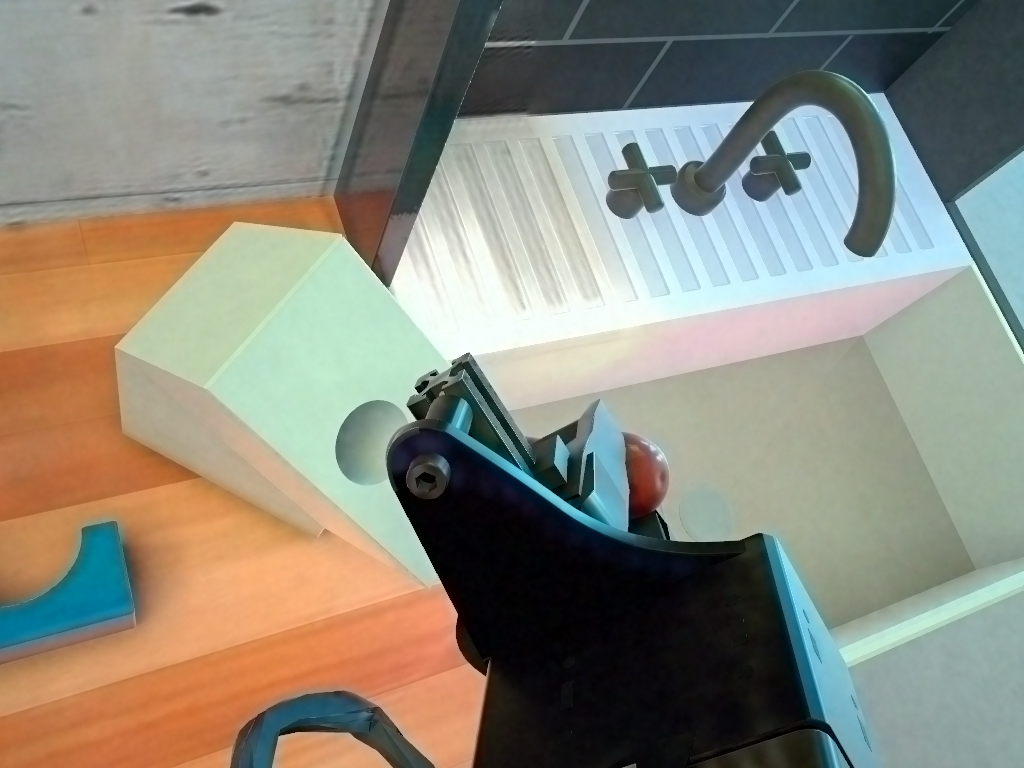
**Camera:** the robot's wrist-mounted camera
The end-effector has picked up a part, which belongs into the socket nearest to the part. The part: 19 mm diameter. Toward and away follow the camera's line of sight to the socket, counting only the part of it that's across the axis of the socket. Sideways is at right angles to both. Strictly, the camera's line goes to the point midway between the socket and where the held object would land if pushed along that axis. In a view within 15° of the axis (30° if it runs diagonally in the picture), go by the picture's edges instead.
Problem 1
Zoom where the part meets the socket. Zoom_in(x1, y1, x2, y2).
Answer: zoom_in(290, 360, 470, 540)
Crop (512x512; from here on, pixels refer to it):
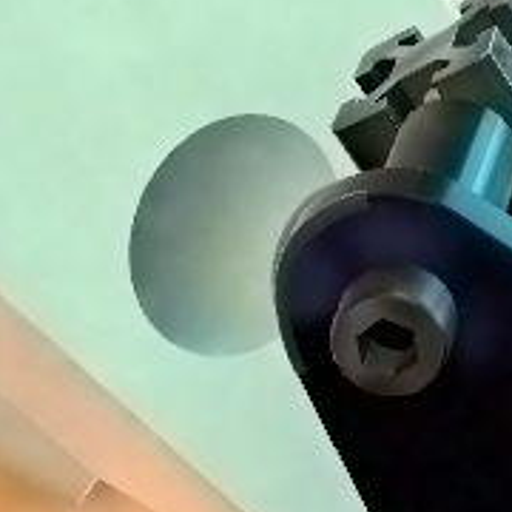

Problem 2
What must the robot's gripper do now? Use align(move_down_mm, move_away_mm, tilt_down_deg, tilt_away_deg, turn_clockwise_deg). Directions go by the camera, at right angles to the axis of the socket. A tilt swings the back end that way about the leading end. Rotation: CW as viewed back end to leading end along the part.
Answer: align(0.1, 2.5, 12, -7, 0)
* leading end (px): [328, 272]
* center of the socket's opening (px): [238, 236]
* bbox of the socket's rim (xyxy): [128, 114, 342, 357]
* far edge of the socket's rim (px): [329, 274]
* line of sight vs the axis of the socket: 36 deg
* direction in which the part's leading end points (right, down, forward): [-0.79, -0.02, 0.61]
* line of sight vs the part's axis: 46 deg
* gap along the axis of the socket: 18.1 mm
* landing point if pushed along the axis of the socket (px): [219, 226]
